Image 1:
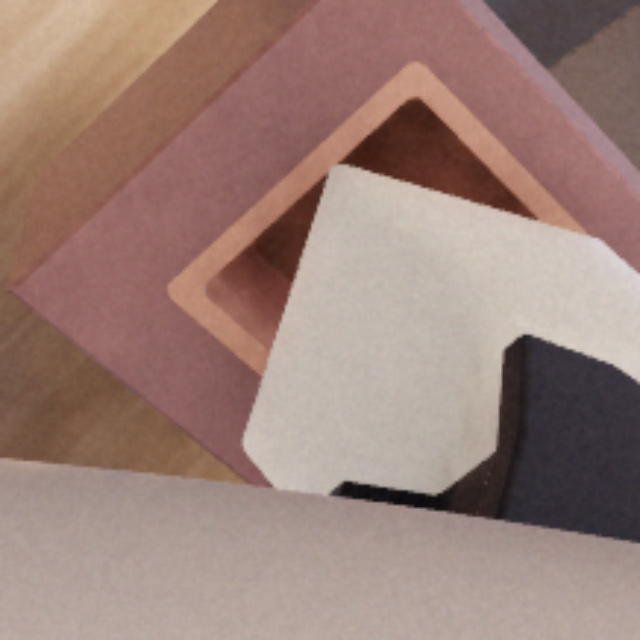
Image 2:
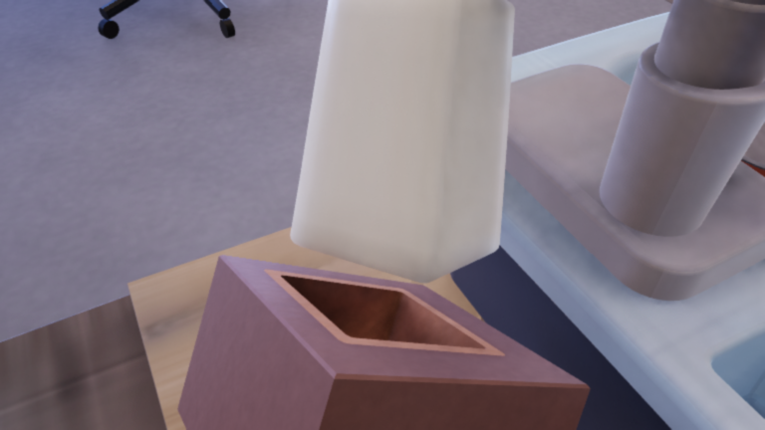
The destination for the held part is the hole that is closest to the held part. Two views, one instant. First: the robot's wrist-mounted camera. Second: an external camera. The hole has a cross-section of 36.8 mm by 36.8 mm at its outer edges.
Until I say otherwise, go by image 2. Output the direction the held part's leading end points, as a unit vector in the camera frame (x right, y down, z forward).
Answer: [-0.10, 0.97, 0.22]

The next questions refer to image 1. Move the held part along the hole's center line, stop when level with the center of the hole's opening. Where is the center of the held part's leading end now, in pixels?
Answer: (408,289)

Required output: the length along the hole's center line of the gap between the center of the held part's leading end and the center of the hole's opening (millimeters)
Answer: 14.7 mm

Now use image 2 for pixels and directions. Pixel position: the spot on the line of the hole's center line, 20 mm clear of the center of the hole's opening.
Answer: (405,228)

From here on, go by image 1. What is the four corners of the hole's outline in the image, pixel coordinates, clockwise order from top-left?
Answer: (198,291), (414,91), (603,285), (399,464)

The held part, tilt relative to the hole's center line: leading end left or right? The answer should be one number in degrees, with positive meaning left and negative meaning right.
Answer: 11

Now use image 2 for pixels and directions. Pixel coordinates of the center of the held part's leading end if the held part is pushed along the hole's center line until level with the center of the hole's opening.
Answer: (379,310)

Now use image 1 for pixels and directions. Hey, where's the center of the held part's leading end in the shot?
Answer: (422,339)

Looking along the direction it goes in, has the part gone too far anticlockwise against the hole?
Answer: Yes

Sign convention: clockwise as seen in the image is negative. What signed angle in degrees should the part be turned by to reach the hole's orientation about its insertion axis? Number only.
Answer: -27

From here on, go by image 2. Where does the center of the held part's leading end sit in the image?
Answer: (397,250)

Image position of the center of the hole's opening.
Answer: (379,310)

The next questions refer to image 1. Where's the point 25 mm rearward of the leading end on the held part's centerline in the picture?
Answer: (488,406)

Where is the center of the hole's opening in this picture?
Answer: (406,288)

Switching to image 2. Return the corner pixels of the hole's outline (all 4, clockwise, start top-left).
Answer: (278,274), (401,291), (488,349), (349,337)

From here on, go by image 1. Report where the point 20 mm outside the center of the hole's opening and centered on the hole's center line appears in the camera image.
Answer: (426,357)

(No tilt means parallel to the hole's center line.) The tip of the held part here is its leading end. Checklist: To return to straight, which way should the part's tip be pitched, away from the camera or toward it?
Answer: The tip should be pitched 6° toward the camera.
